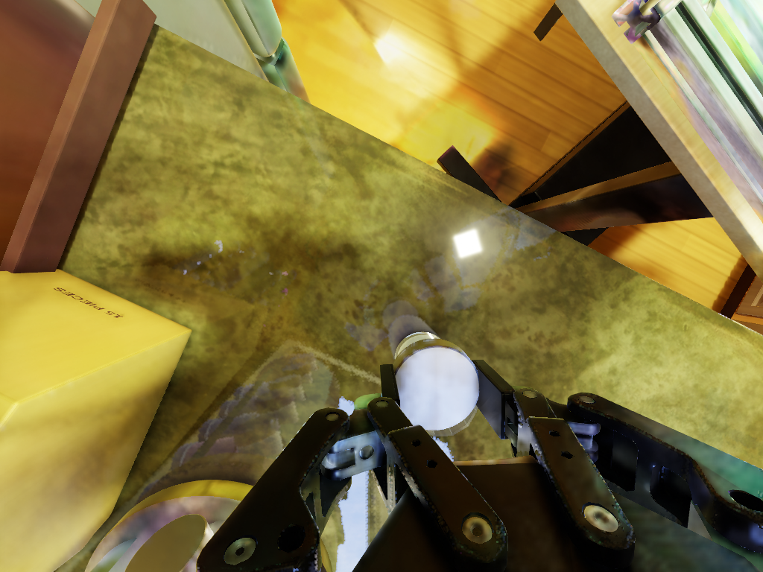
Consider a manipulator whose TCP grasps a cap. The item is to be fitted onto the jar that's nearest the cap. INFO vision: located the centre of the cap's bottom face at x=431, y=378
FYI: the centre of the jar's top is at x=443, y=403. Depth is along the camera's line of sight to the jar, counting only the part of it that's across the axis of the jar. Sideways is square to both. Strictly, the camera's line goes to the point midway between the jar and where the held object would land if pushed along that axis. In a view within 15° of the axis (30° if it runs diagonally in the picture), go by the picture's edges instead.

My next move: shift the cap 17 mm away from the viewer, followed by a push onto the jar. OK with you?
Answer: Yes. It's already straight, so go ahead.
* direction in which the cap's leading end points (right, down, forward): [-0.03, -0.09, 1.00]
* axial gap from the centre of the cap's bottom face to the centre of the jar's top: 3 mm
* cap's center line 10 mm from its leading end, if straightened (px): x=435, y=386
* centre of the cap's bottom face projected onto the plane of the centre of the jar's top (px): x=430, y=376
